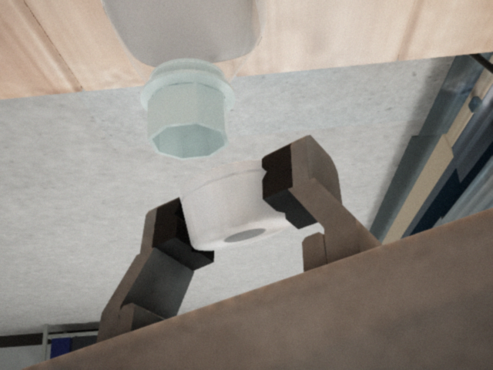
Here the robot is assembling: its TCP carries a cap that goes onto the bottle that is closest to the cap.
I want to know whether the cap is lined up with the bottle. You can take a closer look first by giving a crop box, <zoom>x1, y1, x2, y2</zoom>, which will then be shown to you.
<zoom>170, 40, 410, 280</zoom>
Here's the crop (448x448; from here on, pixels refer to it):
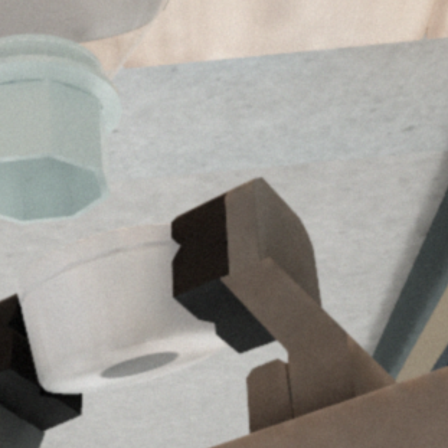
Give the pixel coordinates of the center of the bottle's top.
(35, 191)
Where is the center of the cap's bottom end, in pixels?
(111, 262)
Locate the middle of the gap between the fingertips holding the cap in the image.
(124, 265)
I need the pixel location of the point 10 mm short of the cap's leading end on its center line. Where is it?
(127, 321)
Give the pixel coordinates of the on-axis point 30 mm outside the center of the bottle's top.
(39, 359)
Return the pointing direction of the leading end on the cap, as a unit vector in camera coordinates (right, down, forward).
[-0.26, -0.92, 0.29]
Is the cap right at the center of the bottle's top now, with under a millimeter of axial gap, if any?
no
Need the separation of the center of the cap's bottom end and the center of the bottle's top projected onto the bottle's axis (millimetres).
15.4 mm
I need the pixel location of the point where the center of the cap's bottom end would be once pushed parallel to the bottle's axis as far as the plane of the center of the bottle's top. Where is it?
(107, 178)
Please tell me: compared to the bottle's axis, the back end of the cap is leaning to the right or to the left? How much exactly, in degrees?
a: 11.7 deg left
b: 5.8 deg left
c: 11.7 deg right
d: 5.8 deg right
c
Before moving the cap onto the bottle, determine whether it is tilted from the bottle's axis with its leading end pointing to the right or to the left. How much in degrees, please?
left, 11.7 deg
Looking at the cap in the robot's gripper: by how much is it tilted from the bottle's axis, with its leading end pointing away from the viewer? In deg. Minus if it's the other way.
-5.3
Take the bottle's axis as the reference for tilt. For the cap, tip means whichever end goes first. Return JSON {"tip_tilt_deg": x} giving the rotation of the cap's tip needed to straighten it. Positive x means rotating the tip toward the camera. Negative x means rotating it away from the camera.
{"tip_tilt_deg": -5.3}
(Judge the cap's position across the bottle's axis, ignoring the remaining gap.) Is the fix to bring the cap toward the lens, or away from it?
Away from the lens, 3.6 mm.
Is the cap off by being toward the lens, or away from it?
Toward the lens, 3.6 mm.
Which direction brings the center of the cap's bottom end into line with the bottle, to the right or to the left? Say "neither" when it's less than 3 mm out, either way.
left
